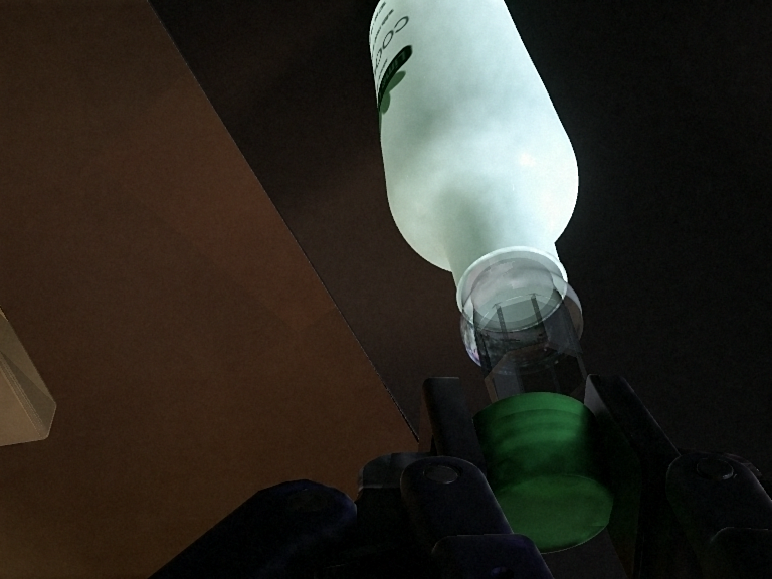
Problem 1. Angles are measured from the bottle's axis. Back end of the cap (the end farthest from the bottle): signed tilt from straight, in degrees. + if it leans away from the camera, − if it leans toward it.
3°

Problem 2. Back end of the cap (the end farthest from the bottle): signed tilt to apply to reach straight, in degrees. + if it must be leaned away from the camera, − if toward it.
-3°

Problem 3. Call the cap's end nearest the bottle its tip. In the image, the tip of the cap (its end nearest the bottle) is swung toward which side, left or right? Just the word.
right

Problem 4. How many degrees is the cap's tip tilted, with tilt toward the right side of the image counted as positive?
3°

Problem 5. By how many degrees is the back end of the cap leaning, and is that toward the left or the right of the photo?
3°, toward the left.

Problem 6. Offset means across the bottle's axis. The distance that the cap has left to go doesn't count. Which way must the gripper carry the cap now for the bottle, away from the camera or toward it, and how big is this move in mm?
Away from the camera, 3 mm.

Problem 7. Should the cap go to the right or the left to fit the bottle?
It should go to the right.

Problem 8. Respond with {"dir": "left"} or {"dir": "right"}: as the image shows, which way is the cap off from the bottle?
{"dir": "left"}

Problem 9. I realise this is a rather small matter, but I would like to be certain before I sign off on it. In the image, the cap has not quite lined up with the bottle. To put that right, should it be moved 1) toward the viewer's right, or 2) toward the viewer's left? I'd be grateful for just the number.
1
